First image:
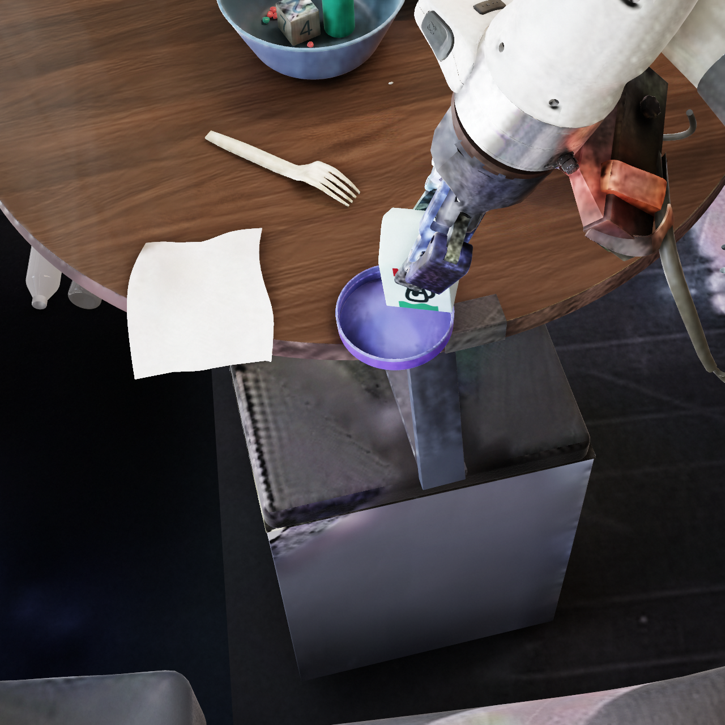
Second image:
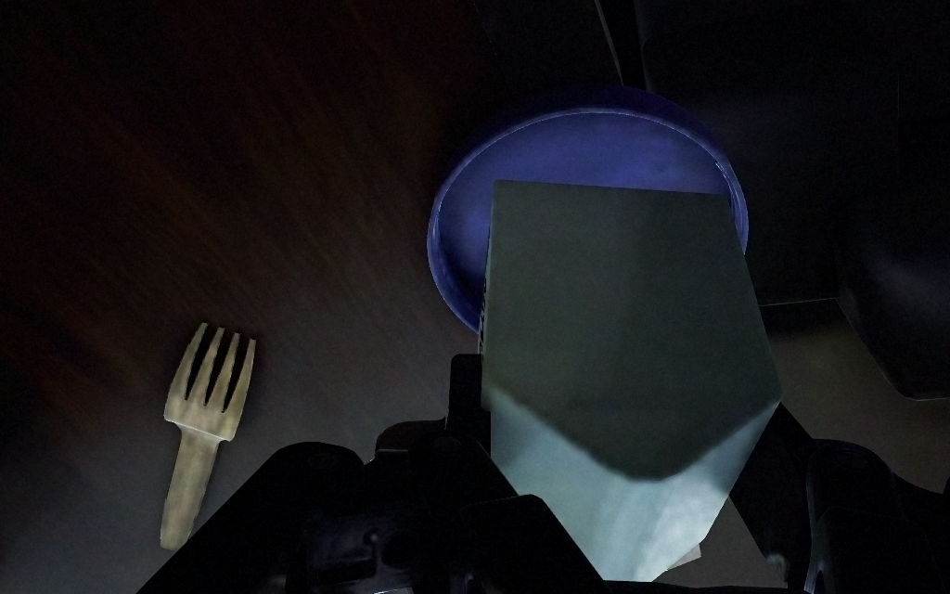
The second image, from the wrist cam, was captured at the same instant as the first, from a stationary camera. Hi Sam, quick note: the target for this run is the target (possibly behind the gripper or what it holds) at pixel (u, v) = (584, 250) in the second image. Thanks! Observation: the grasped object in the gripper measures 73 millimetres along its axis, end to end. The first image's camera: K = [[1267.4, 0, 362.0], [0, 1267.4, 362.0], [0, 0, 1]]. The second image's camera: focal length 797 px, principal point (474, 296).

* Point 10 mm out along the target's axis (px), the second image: (586, 272)
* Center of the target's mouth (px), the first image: (394, 311)
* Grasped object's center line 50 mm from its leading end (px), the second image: (608, 447)

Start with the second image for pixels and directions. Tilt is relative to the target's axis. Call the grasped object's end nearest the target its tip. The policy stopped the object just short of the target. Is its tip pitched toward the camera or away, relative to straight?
Its tip is pitched toward the camera.

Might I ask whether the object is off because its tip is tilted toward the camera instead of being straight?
Yes
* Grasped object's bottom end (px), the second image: (591, 269)
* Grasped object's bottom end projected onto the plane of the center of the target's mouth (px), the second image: (583, 181)

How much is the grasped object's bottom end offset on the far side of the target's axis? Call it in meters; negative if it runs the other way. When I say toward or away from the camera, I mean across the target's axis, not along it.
-0.0237

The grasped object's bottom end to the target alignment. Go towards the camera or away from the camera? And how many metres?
Away, 0.0237 m
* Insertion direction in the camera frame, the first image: [0.03, 0.54, 0.84]
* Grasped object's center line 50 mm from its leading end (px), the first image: (419, 241)
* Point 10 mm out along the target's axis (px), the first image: (394, 303)
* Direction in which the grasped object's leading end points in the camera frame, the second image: [0.03, -0.72, 0.70]
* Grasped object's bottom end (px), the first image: (425, 282)
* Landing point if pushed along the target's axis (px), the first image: (424, 311)

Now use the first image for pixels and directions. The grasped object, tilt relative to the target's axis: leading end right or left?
Right

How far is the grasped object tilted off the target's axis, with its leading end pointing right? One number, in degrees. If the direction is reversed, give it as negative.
6
